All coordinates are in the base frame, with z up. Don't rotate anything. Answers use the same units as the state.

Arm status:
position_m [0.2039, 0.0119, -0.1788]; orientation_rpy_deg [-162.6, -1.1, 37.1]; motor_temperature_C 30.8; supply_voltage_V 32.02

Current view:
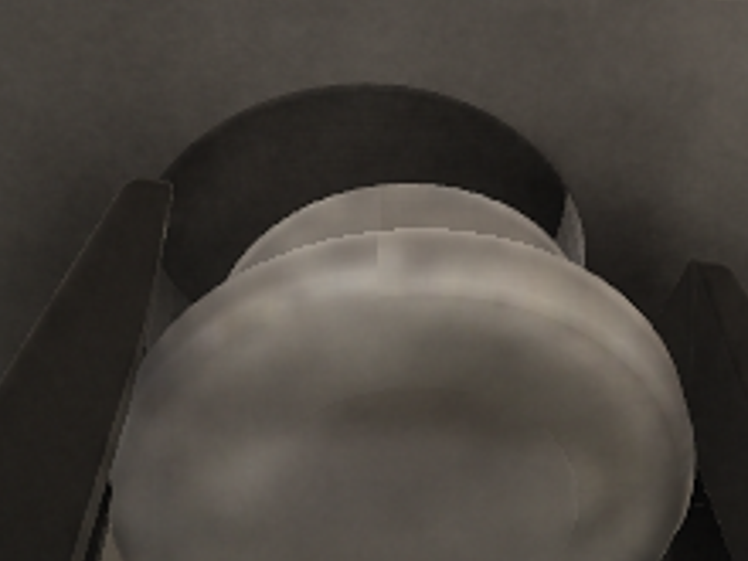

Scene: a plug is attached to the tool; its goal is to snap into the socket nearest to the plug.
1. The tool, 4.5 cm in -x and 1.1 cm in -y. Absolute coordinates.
[0.1589, 0.0009, -0.1788]
